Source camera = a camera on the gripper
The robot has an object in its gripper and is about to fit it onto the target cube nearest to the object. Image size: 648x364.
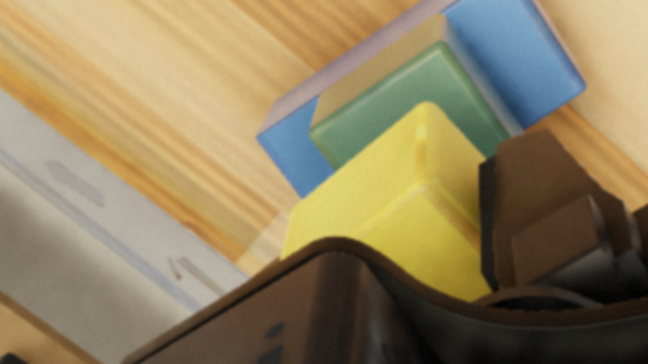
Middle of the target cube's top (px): (423, 157)
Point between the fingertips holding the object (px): (429, 267)
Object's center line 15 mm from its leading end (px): (420, 267)
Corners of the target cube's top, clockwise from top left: (304, 134), (442, 38), (540, 180), (405, 268)
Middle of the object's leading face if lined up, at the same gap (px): (422, 207)
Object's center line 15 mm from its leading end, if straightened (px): (420, 255)
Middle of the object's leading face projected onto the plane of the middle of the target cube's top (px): (422, 170)

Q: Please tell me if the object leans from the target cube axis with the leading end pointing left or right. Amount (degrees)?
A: Right, 0.2°

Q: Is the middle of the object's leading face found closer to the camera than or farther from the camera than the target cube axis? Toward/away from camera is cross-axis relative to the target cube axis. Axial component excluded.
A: Farther

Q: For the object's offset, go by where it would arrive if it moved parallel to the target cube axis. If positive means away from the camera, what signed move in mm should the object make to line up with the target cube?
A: -2.3 mm

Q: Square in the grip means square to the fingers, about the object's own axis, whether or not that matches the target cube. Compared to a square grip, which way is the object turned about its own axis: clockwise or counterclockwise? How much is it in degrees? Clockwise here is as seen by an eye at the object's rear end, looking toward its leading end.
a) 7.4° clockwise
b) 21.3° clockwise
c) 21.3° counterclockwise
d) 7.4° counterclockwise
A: d

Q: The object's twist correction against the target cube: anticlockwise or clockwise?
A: The twist correction is clockwise.

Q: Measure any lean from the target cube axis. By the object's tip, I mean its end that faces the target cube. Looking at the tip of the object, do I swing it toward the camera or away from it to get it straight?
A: Away
